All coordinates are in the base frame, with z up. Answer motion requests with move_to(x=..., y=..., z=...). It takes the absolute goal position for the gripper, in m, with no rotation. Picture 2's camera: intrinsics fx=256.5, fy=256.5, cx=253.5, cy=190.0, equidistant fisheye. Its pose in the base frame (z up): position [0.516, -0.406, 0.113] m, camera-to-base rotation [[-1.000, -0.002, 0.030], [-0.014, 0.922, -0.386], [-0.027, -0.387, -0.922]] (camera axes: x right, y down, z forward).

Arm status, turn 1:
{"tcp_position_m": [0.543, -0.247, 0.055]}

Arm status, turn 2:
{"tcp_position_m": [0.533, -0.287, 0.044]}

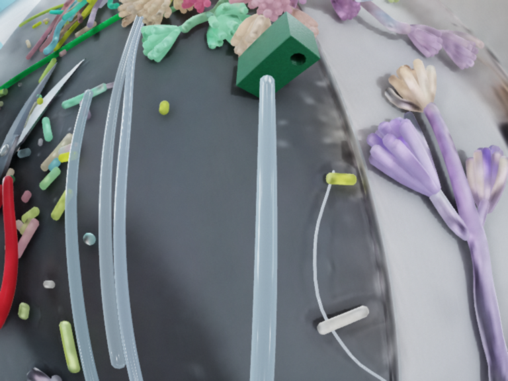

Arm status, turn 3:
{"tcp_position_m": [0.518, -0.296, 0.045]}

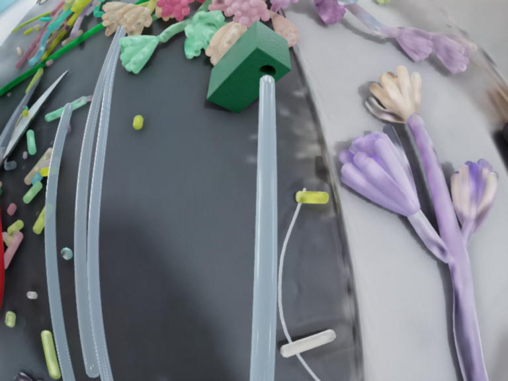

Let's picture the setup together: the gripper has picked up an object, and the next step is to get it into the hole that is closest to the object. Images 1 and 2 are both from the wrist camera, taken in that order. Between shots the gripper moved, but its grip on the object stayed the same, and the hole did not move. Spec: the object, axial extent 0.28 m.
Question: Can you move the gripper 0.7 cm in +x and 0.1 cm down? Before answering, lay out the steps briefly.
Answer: Now at [0.518, -0.296, 0.045]
Move by [0.007, 0.000, -0.001]
x: 0.518 + 0.007 = 0.525
y: -0.296 + 0.000 = -0.296
z: 0.045 - 0.001 = 0.044
Final answer: move_to(x=0.525, y=-0.296, z=0.044)
